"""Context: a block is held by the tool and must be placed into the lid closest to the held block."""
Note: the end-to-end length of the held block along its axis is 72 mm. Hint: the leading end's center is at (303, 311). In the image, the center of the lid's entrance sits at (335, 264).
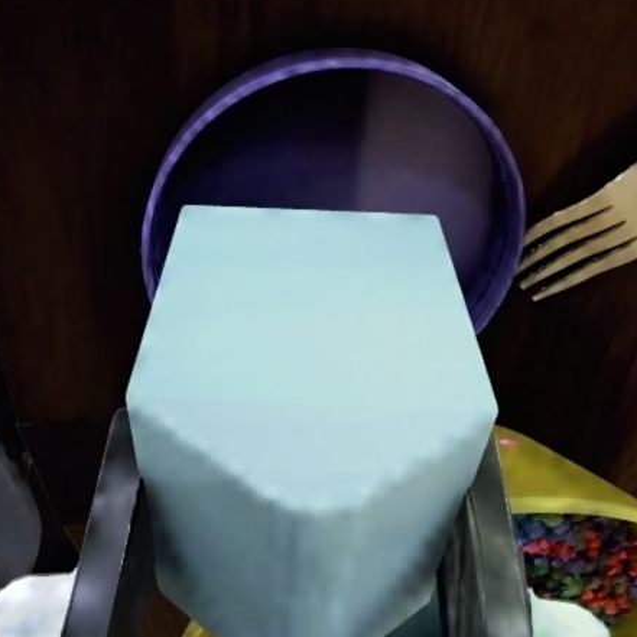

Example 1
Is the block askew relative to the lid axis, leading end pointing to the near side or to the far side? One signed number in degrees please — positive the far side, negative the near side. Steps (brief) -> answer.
If it were straight, the block would be seen about 34° from end-on
It's seen about 37° from end-on
Its tail end leans 37 - 34 = 3° to the far side, so its leading end points to the near side
Answer: -3

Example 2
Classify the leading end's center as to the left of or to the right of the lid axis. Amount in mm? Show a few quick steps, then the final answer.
Leading end at (303, 311), lid at (335, 264)
Gap along the axis ≈ 19.2 mm
Pushed straight in, it lands at (295, 268)
Its miss has a component of 40.6 px left
Scale that way ≈ 4.07 px/mm
Offset = 40.6 / 4.07 = 10.0 mm
Answer: 10.0 mm left

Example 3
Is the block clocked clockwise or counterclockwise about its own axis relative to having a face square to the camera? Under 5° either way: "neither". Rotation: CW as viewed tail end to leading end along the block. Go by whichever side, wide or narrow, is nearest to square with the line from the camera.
neither

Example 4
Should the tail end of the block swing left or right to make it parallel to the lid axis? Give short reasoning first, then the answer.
Leading end at (303, 311)
50 mm back along its center line: (300, 493)
If it were straight, that would be at (334, 481)
The difference has a component of 36.7 px left
At about 6.1 px/mm, that's 36.7 / 6.1 = 6.0 mm
Its tail end leans asin(6.0 / 50) = 7° that way, so its leading end points right
Answer: Right

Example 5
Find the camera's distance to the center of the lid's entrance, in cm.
16.2 cm

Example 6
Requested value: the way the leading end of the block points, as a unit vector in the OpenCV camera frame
[0.02, -0.66, 0.75]

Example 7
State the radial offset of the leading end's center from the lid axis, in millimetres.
10.1

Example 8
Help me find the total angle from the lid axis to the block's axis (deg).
7
